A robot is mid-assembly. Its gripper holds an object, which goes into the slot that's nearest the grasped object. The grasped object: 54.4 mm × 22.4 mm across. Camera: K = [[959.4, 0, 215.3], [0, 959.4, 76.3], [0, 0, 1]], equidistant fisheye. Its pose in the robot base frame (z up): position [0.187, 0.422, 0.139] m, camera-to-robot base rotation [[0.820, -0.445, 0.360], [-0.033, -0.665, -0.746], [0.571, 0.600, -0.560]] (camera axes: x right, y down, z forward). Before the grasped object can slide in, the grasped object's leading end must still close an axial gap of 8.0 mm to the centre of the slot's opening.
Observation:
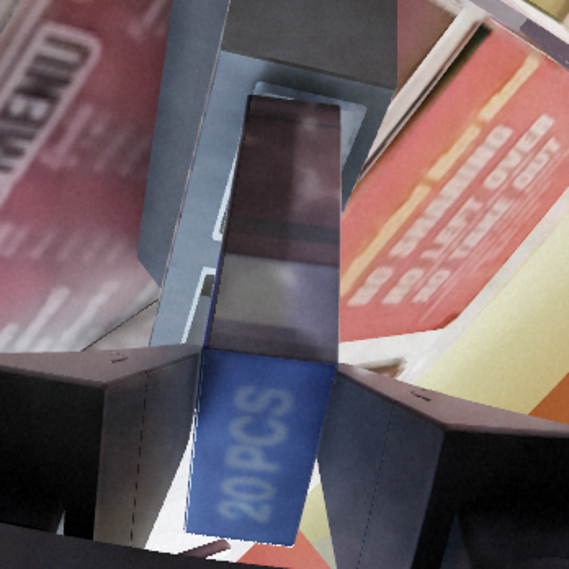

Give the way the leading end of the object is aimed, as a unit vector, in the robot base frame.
[0.61, -0.35, -0.71]
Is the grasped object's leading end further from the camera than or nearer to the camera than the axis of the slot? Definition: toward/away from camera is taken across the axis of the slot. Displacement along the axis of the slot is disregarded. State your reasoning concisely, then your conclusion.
Leading end at [281, 193], slot at [283, 178]
Gap along the axis ≈ 8.0 mm
Pushed straight in, it lands at [284, 170]
Its miss has a component of 8.6 px nearer to the camera
Scale that way ≈ 2.62 px/mm
Offset = 8.6 / 2.62 = 3.3 mm
Answer: nearer
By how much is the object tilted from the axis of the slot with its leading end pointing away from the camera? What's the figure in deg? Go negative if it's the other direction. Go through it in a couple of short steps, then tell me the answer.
If it were straight, the object would be seen about 49° from end-on
It's seen about 35° from end-on
Its rear end leans 49 - 35 = 14° nearer to the camera, so its leading end points further from the camera
Answer: +14
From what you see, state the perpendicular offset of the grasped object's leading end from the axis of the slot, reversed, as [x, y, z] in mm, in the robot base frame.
[-0.3, -3.3, 0.2]
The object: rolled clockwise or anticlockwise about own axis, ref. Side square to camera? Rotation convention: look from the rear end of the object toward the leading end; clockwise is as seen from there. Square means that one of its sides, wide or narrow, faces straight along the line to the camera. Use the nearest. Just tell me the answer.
clockwise
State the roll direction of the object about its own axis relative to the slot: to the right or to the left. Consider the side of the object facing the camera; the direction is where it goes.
left
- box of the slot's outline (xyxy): [217, 91, 359, 252]
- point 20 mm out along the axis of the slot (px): [275, 239]
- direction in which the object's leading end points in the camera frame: [0.11, -0.46, 0.88]
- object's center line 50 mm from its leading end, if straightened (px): [258, 365]
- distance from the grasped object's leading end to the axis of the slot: 3.3 mm
